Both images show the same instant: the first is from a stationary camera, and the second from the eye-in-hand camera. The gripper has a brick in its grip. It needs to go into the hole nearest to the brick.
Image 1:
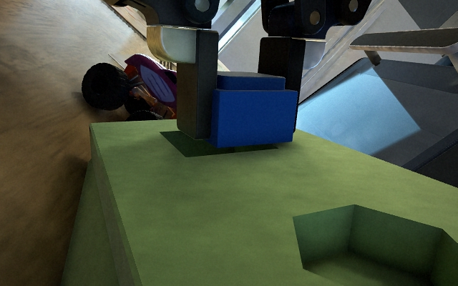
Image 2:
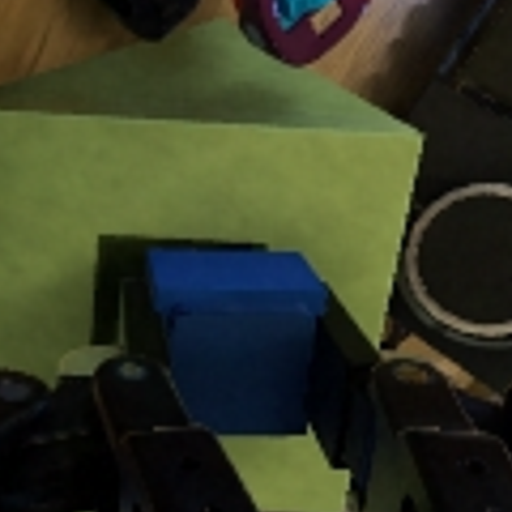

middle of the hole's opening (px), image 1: (215, 139)
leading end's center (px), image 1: (235, 134)
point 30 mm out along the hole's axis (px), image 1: (218, 60)
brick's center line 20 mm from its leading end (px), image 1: (239, 84)
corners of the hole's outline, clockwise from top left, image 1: (158, 131), (235, 127), (279, 148), (185, 157)
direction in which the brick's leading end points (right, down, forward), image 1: [-0.06, 0.96, 0.26]
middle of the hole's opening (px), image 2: (175, 316)
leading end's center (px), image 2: (217, 320)
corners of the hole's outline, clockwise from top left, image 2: (98, 234), (268, 243), (246, 392), (88, 384)
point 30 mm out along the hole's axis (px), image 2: (191, 388)
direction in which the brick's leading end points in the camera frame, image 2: [-0.01, -0.37, 0.93]
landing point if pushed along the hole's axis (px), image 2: (216, 317)
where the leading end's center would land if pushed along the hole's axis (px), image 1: (235, 137)
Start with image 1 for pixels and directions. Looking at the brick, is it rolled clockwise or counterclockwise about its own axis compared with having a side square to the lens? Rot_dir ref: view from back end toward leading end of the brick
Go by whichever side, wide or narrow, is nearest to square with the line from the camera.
counterclockwise
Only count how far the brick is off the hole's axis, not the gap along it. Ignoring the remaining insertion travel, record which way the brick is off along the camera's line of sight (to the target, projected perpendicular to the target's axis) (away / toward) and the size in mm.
Away, 4.2 mm
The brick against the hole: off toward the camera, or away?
away
